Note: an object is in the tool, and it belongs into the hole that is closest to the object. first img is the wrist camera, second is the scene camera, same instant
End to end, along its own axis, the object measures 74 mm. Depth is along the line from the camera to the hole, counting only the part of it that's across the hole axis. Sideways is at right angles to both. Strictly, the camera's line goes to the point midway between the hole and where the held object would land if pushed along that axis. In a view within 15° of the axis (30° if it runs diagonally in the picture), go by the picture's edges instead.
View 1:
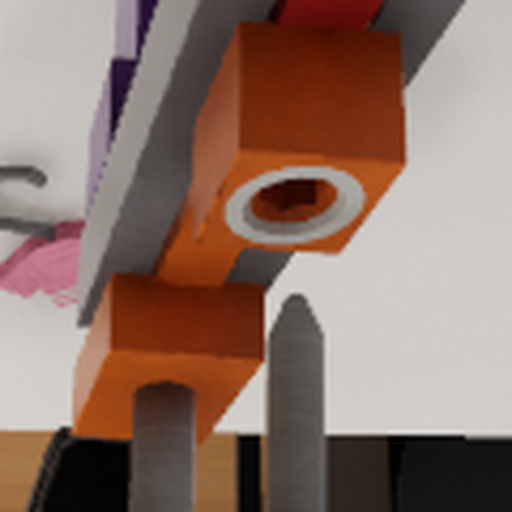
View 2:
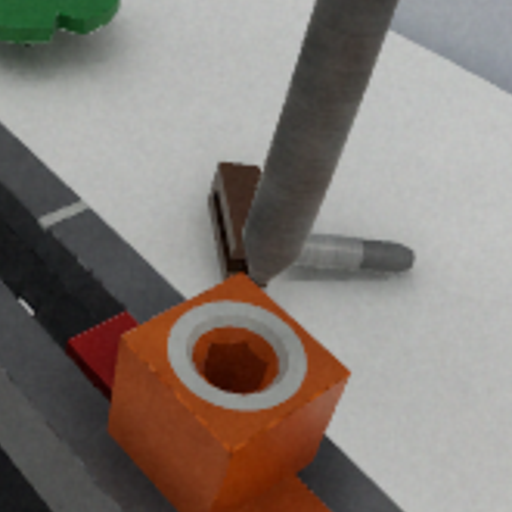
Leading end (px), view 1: (295, 295)
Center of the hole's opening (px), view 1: (293, 207)
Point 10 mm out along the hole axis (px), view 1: (294, 284)
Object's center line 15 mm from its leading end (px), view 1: (295, 422)
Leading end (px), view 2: (260, 276)
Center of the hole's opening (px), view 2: (237, 353)
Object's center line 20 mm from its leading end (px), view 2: (318, 113)
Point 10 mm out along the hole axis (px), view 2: (256, 286)
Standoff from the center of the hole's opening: 11 mm
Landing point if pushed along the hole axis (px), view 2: (238, 353)
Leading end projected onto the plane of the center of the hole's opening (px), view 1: (293, 207)

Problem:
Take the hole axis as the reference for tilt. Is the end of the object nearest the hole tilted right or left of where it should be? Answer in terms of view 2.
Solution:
left

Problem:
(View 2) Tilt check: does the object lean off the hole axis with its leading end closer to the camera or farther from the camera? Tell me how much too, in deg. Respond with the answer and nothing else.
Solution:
2° farther

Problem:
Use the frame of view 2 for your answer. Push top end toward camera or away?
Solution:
away

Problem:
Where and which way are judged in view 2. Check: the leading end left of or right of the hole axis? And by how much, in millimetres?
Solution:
0 mm
